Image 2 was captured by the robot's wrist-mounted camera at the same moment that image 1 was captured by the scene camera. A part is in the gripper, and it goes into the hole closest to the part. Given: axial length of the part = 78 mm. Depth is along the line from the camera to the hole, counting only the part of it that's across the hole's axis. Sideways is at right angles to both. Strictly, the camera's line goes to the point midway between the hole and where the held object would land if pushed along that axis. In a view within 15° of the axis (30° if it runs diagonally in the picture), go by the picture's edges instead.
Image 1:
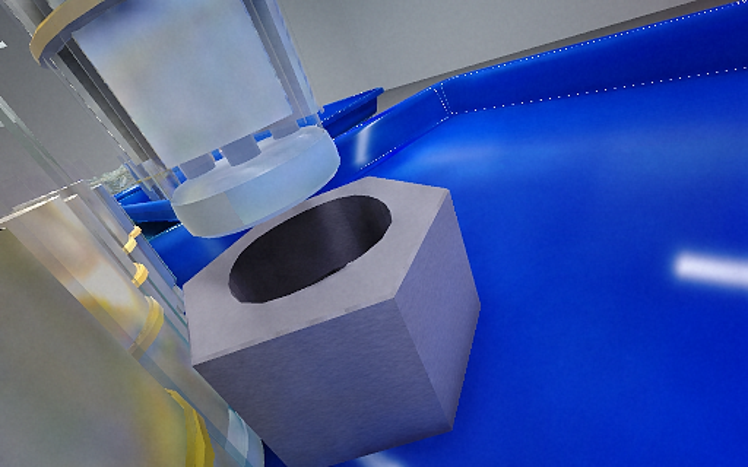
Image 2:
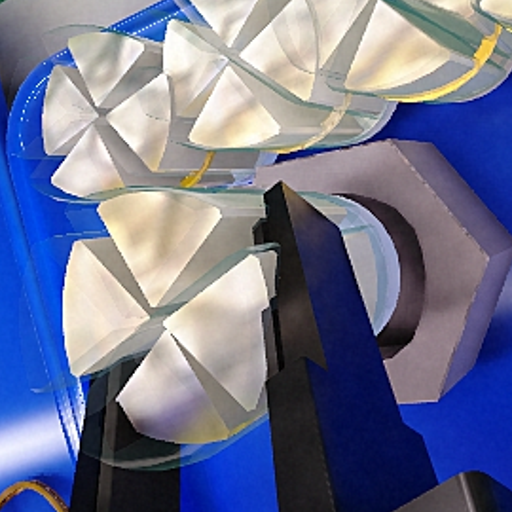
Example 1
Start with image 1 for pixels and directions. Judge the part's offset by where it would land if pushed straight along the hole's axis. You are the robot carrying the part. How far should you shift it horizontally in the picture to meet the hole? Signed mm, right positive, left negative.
+3.0 mm
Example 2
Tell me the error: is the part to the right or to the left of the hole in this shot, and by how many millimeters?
To the left, 3.0 millimeters
